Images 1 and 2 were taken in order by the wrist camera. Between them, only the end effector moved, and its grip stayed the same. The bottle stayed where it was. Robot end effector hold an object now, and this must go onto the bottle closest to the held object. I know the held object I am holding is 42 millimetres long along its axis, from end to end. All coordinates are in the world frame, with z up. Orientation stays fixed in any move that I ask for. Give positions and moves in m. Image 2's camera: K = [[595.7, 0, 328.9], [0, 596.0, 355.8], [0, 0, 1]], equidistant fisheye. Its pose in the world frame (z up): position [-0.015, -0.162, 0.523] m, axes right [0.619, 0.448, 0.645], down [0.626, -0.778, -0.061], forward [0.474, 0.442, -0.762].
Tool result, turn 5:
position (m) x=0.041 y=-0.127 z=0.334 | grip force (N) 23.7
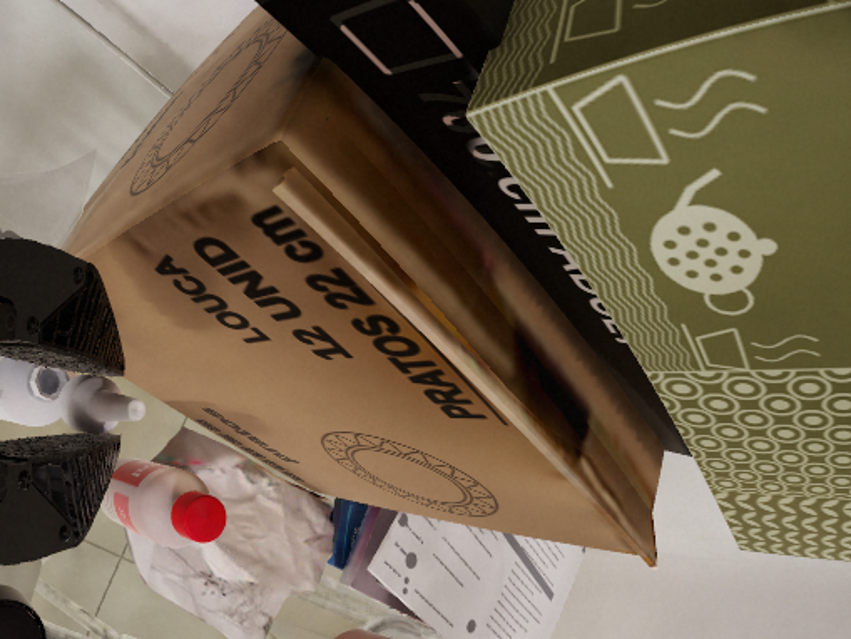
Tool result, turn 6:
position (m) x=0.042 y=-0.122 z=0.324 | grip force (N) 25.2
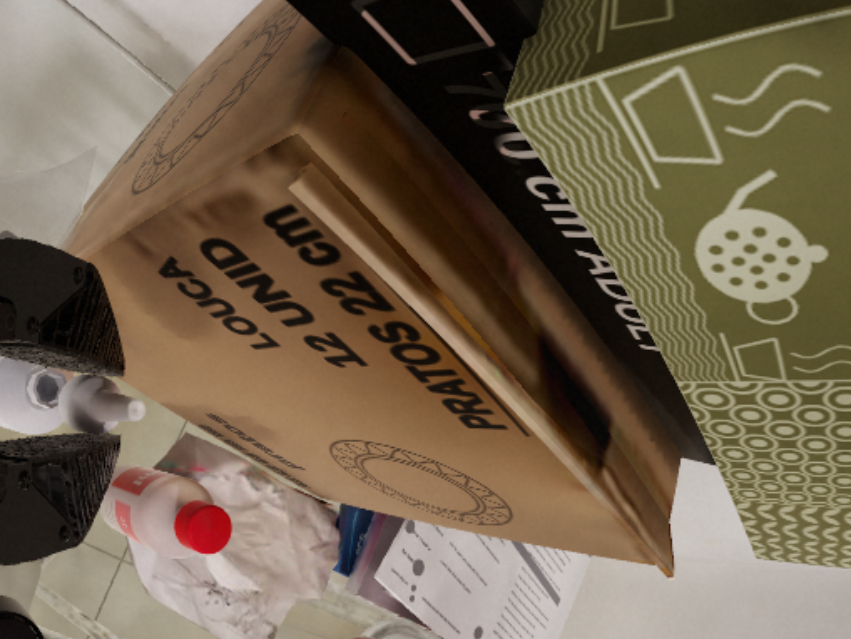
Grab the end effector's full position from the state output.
x=0.042 y=-0.122 z=0.324

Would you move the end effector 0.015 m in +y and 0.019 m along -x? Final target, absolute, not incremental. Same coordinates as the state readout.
x=0.023 y=-0.107 z=0.324

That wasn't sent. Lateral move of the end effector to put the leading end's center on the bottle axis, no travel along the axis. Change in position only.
x=-0.008 y=0.001 z=0.000

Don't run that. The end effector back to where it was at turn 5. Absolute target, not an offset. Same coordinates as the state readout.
x=0.041 y=-0.127 z=0.334

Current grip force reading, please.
25.2 N
